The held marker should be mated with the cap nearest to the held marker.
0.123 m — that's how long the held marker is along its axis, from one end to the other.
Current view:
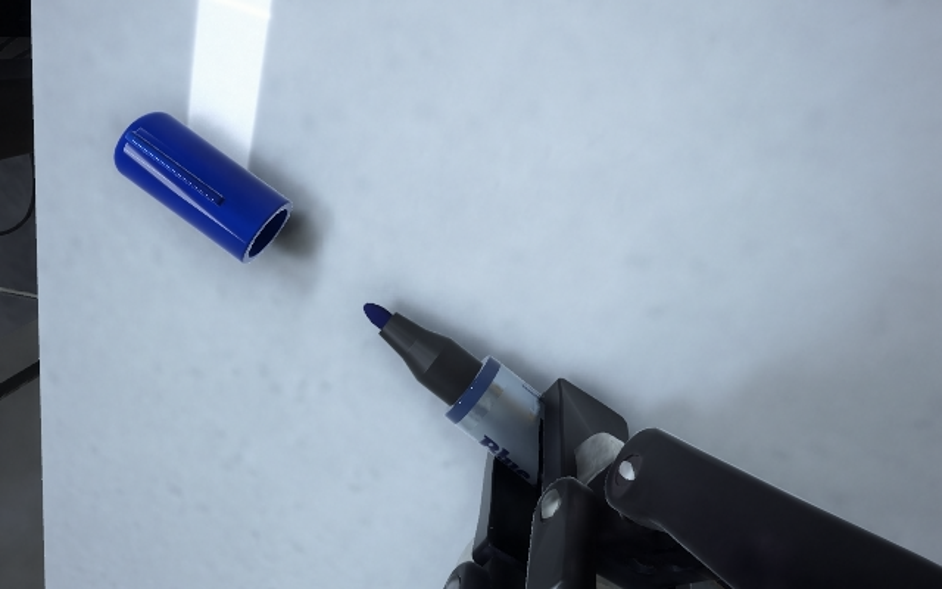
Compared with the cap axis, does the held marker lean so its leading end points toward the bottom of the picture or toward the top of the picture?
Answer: up
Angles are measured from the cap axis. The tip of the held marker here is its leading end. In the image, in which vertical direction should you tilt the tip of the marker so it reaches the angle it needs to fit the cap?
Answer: Down
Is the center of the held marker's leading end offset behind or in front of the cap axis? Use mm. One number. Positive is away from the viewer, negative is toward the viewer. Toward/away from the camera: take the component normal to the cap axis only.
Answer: +3.5
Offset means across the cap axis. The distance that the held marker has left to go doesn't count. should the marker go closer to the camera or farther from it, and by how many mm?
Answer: closer to the camera, 3.5 mm
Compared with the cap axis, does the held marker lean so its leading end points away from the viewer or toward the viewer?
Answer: away
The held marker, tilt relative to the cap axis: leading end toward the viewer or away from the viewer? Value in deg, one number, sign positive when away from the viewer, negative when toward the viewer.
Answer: +4
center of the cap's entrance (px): [268, 233]
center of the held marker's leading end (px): [364, 304]
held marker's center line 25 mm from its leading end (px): [447, 369]
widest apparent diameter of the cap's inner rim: 60 px
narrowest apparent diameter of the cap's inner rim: 14 px
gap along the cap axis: 26.8 mm
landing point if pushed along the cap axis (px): [270, 236]
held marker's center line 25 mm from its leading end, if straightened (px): [448, 366]
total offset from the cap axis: 3.5 mm
